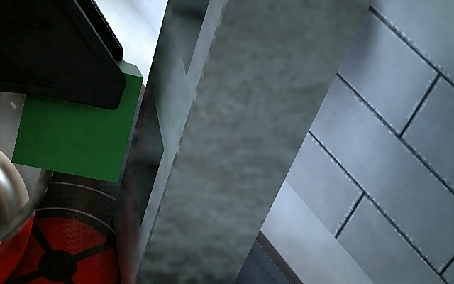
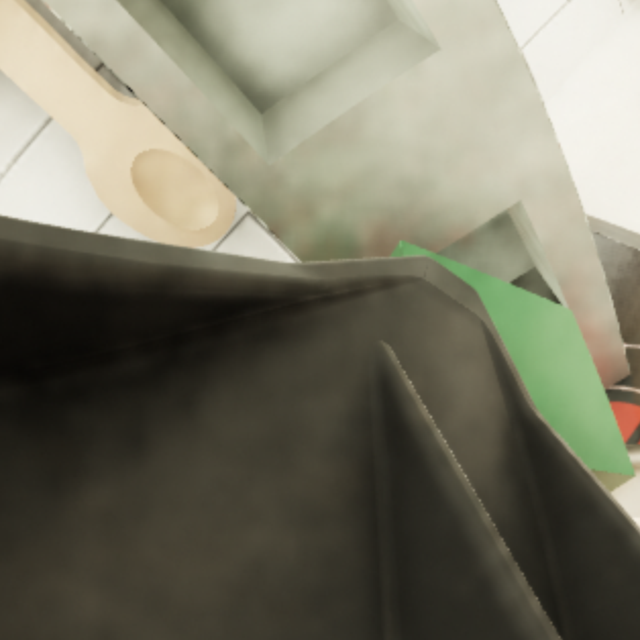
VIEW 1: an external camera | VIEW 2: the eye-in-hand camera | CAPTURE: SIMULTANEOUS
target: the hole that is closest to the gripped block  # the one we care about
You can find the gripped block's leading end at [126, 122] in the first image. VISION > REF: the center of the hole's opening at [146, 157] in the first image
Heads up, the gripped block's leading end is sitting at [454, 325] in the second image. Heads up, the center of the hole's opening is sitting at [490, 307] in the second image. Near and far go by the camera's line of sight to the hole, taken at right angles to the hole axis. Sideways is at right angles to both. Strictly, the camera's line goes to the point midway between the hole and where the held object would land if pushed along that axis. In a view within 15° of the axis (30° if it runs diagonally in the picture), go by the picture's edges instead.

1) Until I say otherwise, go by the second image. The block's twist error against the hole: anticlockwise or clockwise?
The twist error is anticlockwise.
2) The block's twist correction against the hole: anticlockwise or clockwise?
The twist correction is clockwise.
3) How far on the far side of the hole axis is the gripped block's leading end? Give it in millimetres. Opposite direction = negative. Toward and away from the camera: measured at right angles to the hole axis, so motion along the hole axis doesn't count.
-10.5
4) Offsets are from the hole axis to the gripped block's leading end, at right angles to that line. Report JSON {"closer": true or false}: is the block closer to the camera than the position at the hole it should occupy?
{"closer": true}
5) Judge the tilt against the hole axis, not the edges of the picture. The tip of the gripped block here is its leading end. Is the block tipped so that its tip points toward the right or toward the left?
Its tip points toward the right.
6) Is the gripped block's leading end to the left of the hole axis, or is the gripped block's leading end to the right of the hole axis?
Left
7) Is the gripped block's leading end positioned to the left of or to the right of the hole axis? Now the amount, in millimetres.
Left, 8.1 mm
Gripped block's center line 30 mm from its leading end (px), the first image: [44, 104]
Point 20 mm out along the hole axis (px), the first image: [92, 156]
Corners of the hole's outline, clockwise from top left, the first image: [151, 86], [164, 149], [140, 227], [131, 164]
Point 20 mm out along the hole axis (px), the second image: [529, 377]
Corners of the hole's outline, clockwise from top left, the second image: [379, 288], [520, 199], [574, 321], [466, 386]
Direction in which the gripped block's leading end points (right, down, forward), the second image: [-0.03, -0.69, 0.73]
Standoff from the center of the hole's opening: 8.3 mm
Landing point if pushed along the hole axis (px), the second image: [440, 297]
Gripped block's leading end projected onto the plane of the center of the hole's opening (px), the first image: [149, 123]
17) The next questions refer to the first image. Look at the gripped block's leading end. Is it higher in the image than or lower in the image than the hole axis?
Higher
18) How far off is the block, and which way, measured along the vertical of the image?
12.9 mm toward the top
